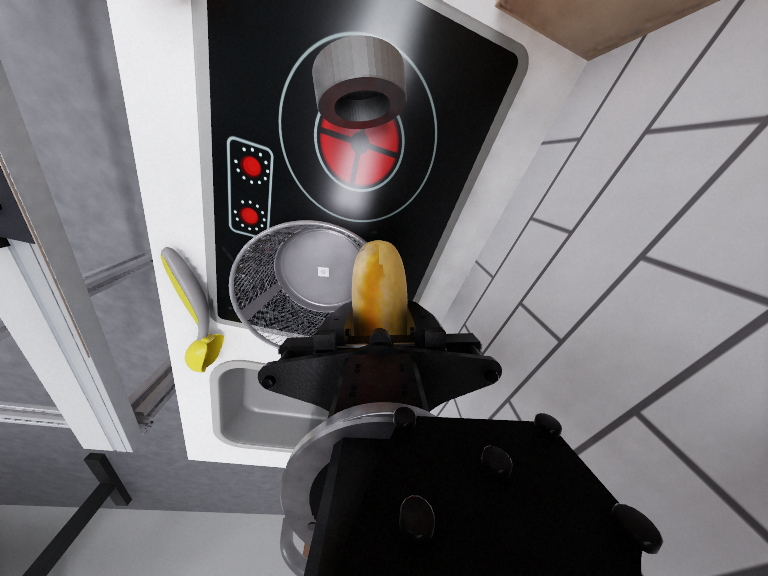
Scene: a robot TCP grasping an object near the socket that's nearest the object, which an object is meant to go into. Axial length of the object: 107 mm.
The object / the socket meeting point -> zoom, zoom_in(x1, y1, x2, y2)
zoom_in(190, 80, 550, 440)
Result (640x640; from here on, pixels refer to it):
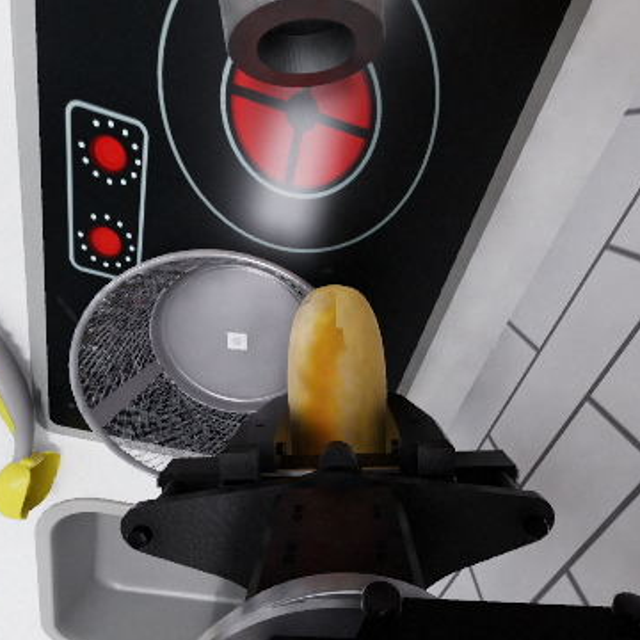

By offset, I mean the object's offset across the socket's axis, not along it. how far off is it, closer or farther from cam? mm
farther, 7.9 mm

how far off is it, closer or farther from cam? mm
farther, 7.9 mm

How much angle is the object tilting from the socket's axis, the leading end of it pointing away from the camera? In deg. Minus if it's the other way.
0.5

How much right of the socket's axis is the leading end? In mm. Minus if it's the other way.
0.2

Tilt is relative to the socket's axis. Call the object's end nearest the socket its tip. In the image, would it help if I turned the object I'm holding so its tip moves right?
No

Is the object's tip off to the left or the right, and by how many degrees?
The right, 4.5°

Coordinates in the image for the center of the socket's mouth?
(306, 49)

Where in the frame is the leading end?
(333, 284)

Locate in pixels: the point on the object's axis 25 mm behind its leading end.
(336, 354)

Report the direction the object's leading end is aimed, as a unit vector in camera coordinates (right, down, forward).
[-0.03, -0.98, -0.21]

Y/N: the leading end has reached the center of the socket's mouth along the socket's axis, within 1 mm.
no

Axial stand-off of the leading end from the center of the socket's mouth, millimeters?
68.4 mm

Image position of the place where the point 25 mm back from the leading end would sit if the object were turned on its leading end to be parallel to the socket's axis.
(341, 354)

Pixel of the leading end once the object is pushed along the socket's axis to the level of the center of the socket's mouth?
(309, 64)

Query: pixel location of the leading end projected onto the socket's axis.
(333, 284)

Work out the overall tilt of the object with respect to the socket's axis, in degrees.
4.5
